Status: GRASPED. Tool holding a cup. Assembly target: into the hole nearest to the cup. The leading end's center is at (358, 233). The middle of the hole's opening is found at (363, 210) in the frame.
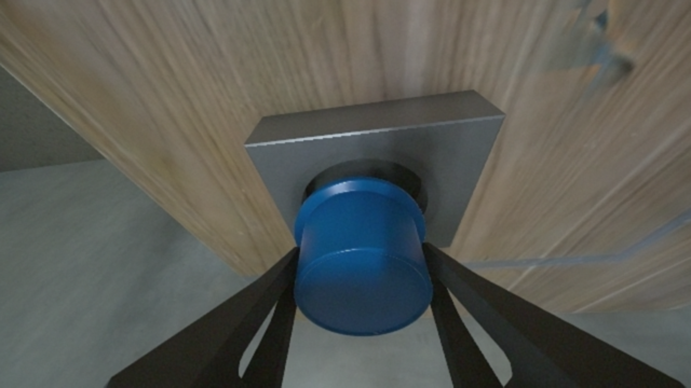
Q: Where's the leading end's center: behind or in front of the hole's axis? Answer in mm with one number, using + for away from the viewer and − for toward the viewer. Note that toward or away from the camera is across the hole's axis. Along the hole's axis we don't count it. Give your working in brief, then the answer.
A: Leading end at (358, 233), hole at (363, 210)
Gap along the axis ≈ 13.7 mm
Pushed straight in, it lands at (358, 217)
Its miss has a component of 6.8 px away from the viewer
Scale that way ≈ 0.95 px/mm
Offset = 6.8 / 0.95 = 7.2 mm
Answer: +7.2
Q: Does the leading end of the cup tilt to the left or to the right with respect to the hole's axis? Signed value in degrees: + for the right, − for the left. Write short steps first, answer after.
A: Leading end at (358, 233)
30 mm back along its center line: (360, 271)
If it were straight, that would be at (361, 280)
The difference has a component of 0.6 px to the right
At about 1.89 px/mm, that's 0.6 / 1.89 = 0.3 mm
Its tail end leans asin(0.3 / 30) = 1° that way, so its leading end points to the left
Answer: -1
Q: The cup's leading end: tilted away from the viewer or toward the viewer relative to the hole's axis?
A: away
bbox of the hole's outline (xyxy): [301, 158, 427, 243]
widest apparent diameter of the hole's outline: 127 px
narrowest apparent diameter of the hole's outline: 84 px
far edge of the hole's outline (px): (365, 243)
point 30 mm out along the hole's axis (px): (366, 250)
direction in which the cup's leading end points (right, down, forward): [0.02, -0.48, 0.88]
